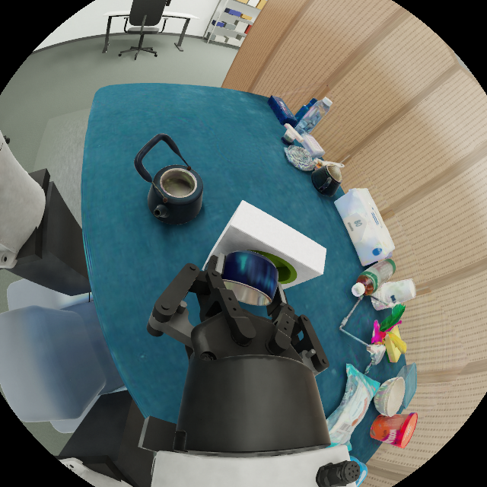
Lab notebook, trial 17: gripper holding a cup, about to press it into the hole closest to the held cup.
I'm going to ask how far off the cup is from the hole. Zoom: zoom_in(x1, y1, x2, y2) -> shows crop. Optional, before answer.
zoom_in(170, 200, 300, 330)
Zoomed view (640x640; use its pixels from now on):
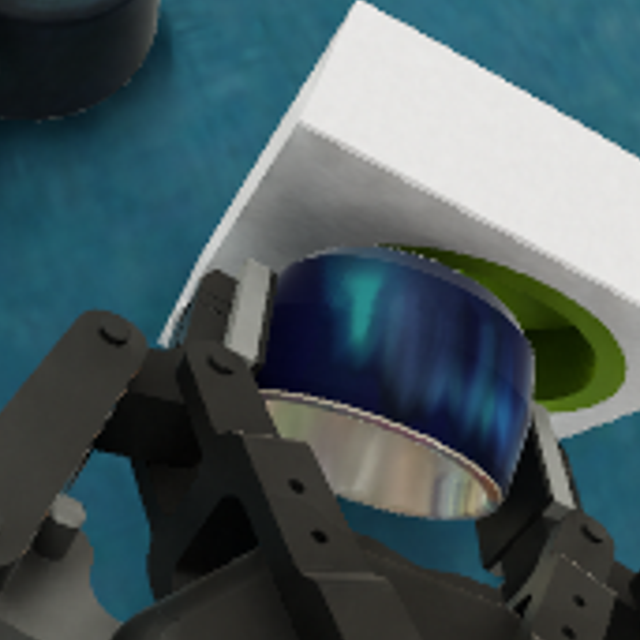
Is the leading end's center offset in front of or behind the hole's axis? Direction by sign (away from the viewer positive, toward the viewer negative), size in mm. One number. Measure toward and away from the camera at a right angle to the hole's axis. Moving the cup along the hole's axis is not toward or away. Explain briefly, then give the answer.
Leading end at [409, 308], hole at [464, 339]
Gap along the axis ≈ 7.0 mm
Pushed straight in, it lands at [419, 280]
Its miss has a component of 41.5 px toward the viewer
Scale that way ≈ 1.94 px/mm
Offset = 41.5 / 1.94 = 21.4 mm
Answer: -21.4
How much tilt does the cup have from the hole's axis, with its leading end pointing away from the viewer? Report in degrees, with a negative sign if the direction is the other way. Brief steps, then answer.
If it were straight, the cup would be seen about 64° from end-on
It's seen about 64° from end-on
Its rear end leans 64 - 64 = 0°
Answer: 0
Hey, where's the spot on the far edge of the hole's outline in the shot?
[444, 386]
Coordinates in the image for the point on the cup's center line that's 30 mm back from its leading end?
[365, 433]
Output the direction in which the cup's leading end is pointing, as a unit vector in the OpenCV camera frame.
[0.32, -0.81, 0.50]
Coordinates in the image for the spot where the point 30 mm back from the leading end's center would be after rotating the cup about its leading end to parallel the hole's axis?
[364, 433]
